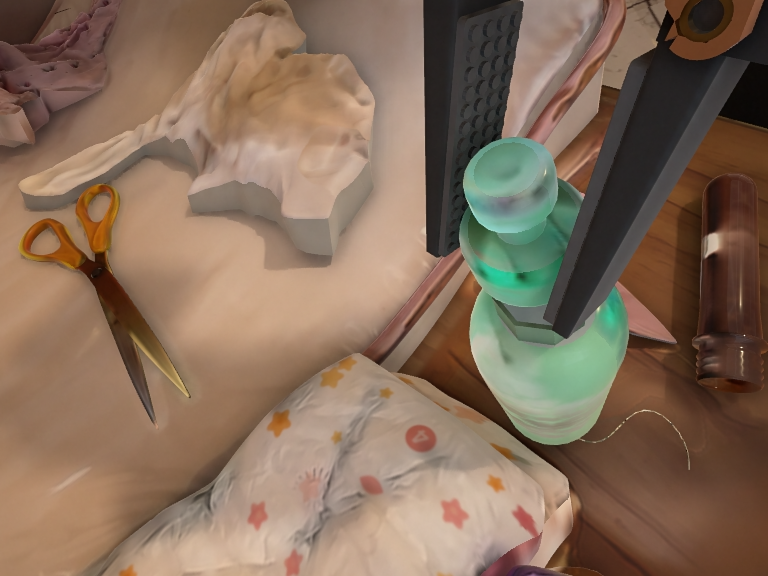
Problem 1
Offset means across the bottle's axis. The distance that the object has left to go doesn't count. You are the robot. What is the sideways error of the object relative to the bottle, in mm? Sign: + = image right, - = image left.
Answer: -2.0 mm
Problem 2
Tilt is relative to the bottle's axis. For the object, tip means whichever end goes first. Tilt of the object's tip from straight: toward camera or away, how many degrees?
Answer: Away, 3°
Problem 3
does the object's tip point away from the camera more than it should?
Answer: yes
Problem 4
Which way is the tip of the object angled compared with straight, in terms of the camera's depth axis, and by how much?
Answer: Away from the camera, 3°
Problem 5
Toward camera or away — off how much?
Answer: 8.2 mm away from the camera.
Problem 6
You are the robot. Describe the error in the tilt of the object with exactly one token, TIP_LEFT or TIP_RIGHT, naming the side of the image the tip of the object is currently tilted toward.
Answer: TIP_RIGHT
